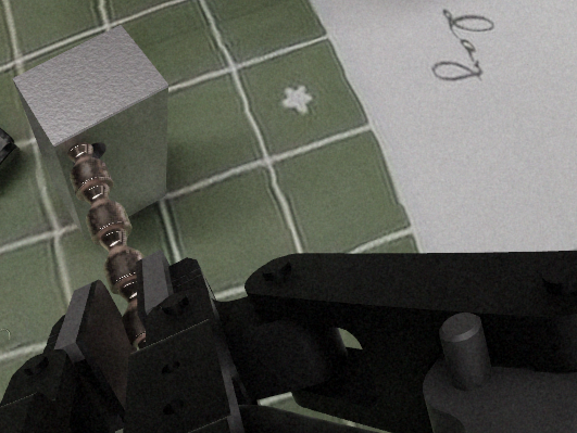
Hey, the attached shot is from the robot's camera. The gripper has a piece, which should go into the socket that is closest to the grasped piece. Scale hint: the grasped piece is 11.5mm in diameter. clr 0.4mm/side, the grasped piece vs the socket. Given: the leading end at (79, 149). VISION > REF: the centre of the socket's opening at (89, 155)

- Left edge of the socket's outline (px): (73, 165)
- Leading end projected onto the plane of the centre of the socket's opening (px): (77, 146)
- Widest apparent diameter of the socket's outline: 39 px
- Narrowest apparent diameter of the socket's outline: 18 px
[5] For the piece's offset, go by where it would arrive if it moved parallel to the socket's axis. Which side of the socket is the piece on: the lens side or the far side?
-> the lens side
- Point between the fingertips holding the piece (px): (136, 313)
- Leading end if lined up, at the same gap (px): (91, 158)
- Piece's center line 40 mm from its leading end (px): (122, 261)
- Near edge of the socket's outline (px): (84, 147)
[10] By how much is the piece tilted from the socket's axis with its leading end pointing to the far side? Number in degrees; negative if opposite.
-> 9.8
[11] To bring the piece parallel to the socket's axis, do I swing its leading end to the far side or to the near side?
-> Near side
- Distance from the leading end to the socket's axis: 9.4 mm
